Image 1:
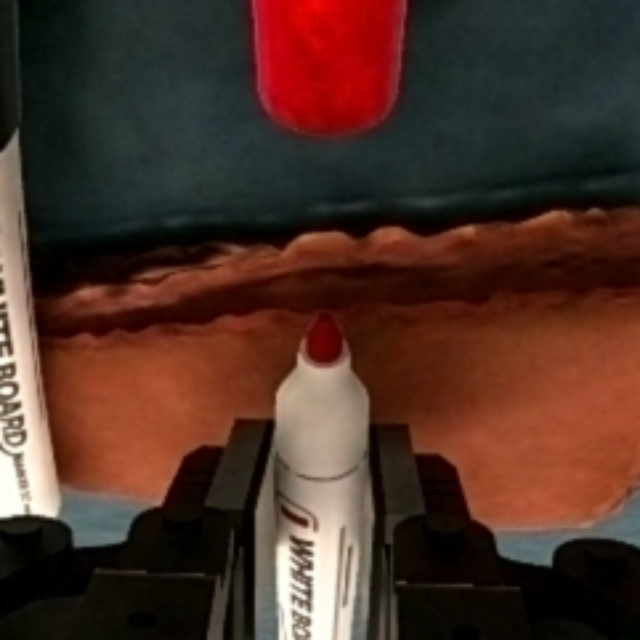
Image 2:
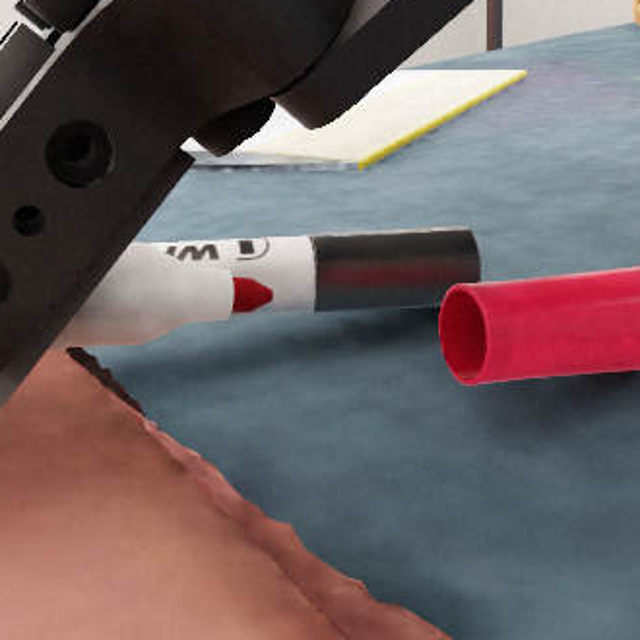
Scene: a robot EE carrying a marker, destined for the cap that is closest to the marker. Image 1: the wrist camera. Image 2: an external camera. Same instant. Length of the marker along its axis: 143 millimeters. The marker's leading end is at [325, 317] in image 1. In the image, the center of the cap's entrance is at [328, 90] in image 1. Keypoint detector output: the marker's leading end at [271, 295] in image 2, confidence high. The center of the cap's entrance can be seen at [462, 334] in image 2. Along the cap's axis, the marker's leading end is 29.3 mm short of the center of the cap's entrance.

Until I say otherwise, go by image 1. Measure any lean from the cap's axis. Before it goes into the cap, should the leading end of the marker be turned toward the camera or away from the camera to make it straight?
toward
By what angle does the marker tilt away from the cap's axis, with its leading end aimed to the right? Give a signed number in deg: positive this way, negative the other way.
0.6
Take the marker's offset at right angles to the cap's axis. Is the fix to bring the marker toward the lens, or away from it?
Away from the lens, 8.1 mm.
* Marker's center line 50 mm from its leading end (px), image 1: [318, 525]
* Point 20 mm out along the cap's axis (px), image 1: [326, 217]
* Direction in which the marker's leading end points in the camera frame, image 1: [0.02, -0.67, -0.74]
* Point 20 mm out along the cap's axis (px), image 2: [333, 346]
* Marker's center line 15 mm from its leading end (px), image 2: [157, 293]
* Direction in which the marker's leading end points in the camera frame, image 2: [0.94, 0.03, 0.33]
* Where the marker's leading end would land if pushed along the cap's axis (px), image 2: [467, 281]
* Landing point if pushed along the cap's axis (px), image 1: [328, 141]
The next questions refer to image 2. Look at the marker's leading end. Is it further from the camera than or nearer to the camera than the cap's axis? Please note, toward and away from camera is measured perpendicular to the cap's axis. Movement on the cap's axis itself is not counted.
Nearer
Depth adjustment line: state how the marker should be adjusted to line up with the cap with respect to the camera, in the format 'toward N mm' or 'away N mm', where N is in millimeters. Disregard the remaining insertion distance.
away 3.0 mm
